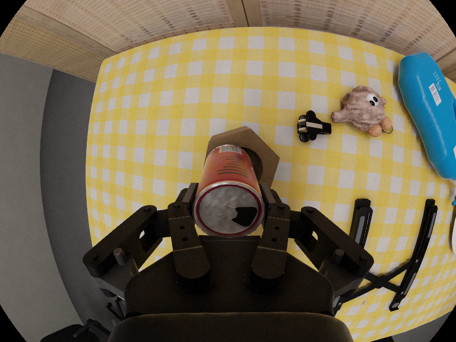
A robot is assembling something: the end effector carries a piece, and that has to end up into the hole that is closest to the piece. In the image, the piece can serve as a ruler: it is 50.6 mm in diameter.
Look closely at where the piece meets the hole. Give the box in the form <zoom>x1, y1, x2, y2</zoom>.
<zoom>170, 110, 290, 230</zoom>
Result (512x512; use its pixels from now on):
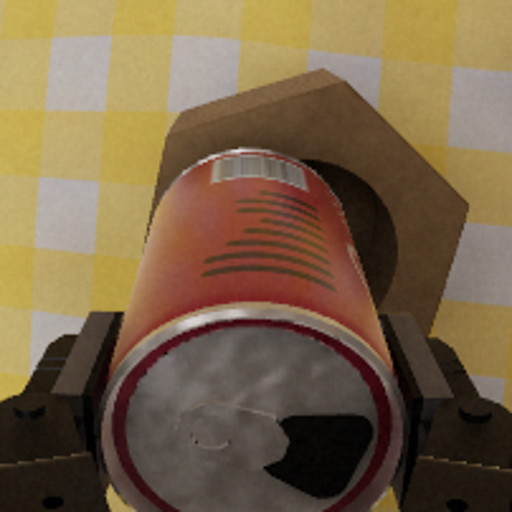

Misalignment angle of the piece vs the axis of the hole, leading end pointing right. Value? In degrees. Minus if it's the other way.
+2

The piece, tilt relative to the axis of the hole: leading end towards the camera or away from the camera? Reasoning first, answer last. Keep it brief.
If it were straight, the piece would be seen about 16° from end-on
It's seen about 23° from end-on
Its tail end leans 23 - 16 = 7° away from the camera, so its leading end points towards the camera
Answer: Towards

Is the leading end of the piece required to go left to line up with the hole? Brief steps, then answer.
Leading end at (249, 241), hole at (301, 256)
Gap along the axis ≈ 6.2 mm
Pushed straight in, it lands at (248, 234)
Its miss has a component of 48.1 px left
Scale that way ≈ 3.76 px/mm
Offset = 48.1 / 3.76 = 12.8 mm
Answer: No

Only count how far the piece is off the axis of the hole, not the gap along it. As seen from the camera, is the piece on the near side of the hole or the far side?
near

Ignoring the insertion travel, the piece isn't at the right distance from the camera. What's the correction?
Move it farther from the camera.

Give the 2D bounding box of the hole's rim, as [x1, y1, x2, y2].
[202, 159, 397, 346]

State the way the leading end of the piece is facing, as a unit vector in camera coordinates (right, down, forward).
[0.00, -0.41, 0.91]

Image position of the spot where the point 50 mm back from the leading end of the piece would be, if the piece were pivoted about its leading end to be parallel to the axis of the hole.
(252, 312)
